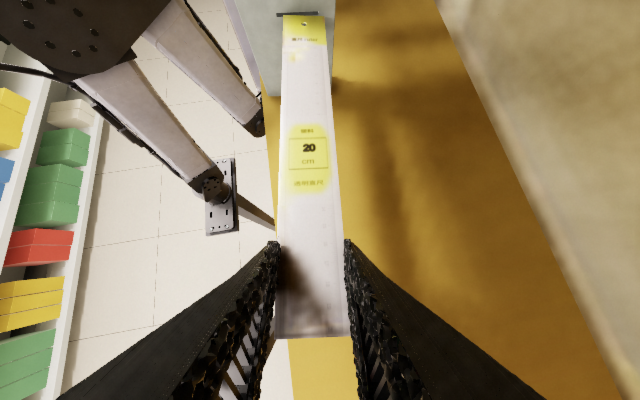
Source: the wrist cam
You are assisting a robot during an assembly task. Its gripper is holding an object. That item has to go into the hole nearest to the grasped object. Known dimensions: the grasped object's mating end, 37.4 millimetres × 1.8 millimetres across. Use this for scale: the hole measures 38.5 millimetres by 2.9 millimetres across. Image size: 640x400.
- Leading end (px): (303, 16)
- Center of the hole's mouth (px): (297, 14)
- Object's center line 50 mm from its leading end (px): (304, 53)
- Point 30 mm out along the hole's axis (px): (297, 37)
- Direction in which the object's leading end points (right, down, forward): [-0.05, -0.94, 0.33]
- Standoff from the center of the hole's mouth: 2.7 mm
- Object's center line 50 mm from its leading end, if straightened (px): (305, 57)
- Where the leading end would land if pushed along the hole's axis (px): (303, 14)
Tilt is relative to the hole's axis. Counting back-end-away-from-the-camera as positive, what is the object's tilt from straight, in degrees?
-4 degrees
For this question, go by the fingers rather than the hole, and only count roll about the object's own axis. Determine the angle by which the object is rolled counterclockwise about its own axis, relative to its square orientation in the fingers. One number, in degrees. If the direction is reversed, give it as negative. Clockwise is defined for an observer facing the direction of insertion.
-1
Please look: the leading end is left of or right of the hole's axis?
Right
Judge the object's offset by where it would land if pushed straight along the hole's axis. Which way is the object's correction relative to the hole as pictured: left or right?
Left
